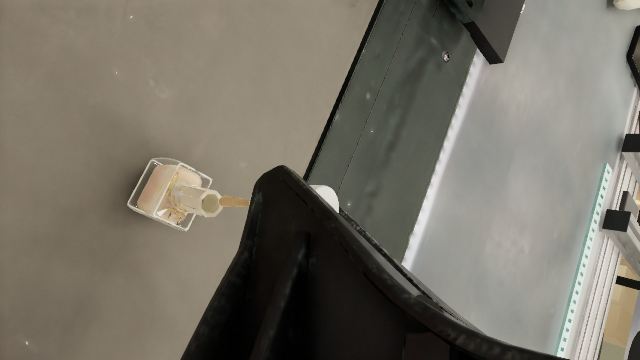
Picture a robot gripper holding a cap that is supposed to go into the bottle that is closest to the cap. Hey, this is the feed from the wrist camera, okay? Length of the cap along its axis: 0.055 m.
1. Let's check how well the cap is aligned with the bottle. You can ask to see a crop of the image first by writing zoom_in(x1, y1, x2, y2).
zoom_in(180, 130, 280, 230)
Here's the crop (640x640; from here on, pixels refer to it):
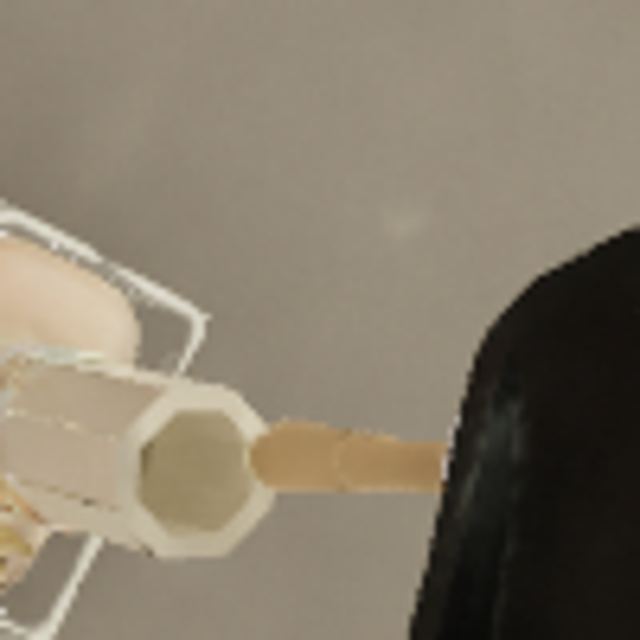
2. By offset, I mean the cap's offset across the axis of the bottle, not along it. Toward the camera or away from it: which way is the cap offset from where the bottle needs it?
Away
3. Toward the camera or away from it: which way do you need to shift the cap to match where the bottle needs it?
Toward
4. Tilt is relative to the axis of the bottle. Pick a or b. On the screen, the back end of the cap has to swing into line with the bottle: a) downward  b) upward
a
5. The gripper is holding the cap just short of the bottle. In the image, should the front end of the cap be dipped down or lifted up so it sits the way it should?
up
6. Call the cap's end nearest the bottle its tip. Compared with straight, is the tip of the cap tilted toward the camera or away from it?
The tip is tilted 7.5° toward the camera.
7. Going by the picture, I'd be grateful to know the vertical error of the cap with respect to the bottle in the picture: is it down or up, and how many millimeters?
Up, 2 mm
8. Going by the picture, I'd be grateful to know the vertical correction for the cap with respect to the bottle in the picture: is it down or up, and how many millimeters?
Down, 2 mm
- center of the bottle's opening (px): (196, 472)
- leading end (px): (256, 453)
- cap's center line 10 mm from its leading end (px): (356, 461)
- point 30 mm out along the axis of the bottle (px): (446, 539)
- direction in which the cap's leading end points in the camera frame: [-0.75, -0.02, 0.66]
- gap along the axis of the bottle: 2 mm
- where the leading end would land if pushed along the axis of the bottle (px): (240, 449)
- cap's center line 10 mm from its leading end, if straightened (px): (334, 472)
